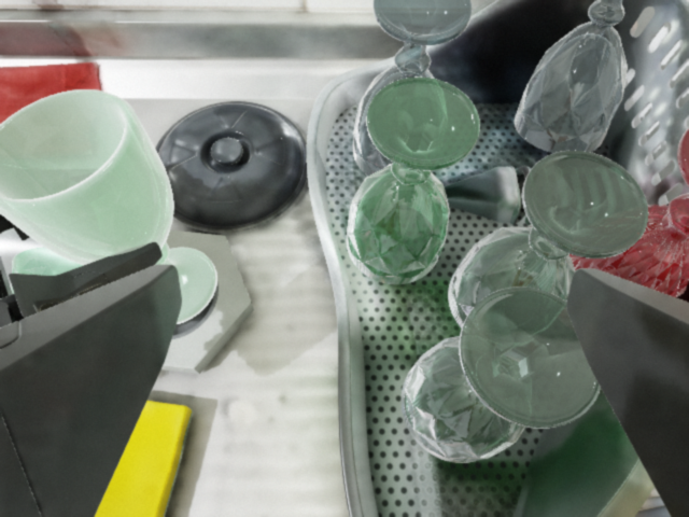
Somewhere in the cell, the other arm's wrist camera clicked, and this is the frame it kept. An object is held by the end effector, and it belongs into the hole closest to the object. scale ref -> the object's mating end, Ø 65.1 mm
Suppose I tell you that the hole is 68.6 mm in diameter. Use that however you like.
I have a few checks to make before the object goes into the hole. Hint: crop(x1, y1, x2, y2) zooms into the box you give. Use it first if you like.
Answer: crop(0, 130, 290, 420)
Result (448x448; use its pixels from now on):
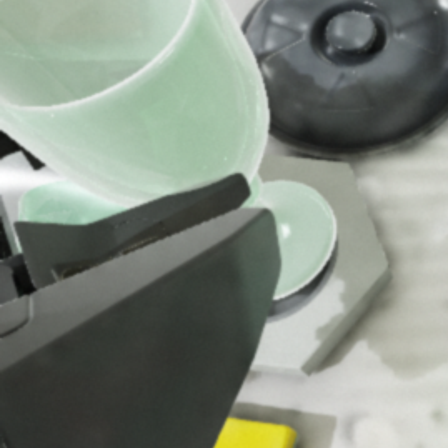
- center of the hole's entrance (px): [263, 252]
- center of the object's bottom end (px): [272, 241]
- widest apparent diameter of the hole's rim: 144 px
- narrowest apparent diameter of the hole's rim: 122 px
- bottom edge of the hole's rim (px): [252, 319]
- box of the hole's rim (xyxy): [192, 190, 331, 319]
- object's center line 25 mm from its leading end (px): [250, 216]
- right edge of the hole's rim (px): [331, 253]
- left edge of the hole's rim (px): [194, 252]
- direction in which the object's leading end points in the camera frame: [0.11, 0.52, 0.84]
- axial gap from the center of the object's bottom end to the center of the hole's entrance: 6.6 mm
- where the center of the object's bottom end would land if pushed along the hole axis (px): [276, 246]
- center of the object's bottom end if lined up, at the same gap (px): [258, 247]
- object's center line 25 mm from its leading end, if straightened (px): [256, 221]
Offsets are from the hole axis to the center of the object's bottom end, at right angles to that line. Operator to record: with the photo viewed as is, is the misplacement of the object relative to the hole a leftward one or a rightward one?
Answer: Rightward
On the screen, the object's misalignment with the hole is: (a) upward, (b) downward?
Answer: (a) upward
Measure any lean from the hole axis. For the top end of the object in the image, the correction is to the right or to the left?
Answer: right
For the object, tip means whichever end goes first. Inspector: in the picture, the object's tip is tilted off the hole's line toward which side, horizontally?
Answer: Right
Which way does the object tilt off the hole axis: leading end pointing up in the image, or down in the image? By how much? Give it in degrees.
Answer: 6.7 degrees down
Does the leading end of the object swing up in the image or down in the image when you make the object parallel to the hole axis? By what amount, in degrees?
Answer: 6.7 degrees up
